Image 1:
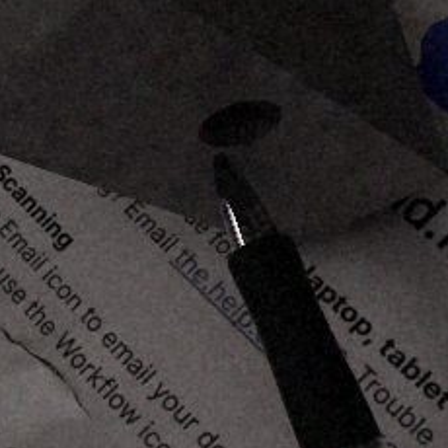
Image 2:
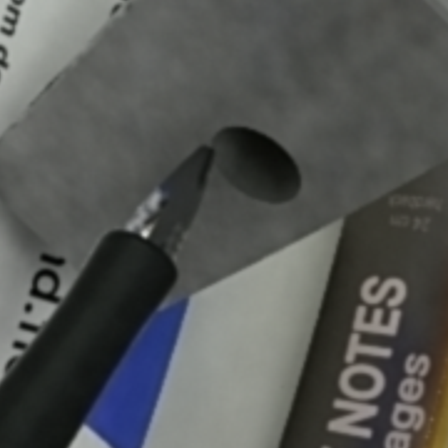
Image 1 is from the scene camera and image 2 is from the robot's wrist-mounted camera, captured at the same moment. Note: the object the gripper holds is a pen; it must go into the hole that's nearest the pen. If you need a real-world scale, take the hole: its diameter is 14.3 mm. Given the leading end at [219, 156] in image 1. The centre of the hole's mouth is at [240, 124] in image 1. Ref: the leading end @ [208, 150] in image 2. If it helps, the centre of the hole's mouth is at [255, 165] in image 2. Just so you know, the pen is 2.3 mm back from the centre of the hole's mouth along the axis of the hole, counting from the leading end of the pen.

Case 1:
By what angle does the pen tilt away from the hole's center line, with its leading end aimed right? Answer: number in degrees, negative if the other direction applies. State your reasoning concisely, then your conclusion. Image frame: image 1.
Leading end at [219, 156]
50 mm back along its center line: [336, 430]
If it were straight, that would be at [290, 442]
The difference has a component of 47.2 px right
At about 6.62 px/mm, that's 47.2 / 6.62 = 7.1 mm
Its back end leans asin(7.1 / 50) = 8° that way, so its leading end points left
Answer: -8
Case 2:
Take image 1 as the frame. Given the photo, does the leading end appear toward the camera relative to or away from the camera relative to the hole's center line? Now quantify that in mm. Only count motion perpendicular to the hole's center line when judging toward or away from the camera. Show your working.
Image 1: leading end at [219, 156], hole at [240, 124]
Image 2: leading end at [208, 150], hole at [255, 165]
Let g be the gap along the axis, d the offset away from image 1's camera, and s the offset to the right in image 1
s ≈ -4.7 mm
In image 1 it looks 4.1 mm out along the axis: 0.88 g + 0.48 d + 0.01 s = 4.1
In image 2 it looks -6.6 mm across the axis (right is positive): -0.67 d + 0.74 s = -6.6
Solving: g = 2.2 mm, d = 4.7 mm
Answer: 4.7 mm away
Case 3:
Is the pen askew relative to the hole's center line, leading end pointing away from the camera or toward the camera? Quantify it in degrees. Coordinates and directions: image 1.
3° toward
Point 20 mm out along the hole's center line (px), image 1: [268, 232]
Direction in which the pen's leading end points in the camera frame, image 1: [-0.33, -0.89, 0.31]
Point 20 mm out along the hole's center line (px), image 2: [181, 268]
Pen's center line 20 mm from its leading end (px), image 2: [134, 265]
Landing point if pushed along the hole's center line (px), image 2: [216, 139]
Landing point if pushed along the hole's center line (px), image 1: [216, 144]
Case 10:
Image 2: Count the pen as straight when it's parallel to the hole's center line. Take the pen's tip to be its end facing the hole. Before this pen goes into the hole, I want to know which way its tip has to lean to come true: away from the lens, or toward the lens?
Away from the lens
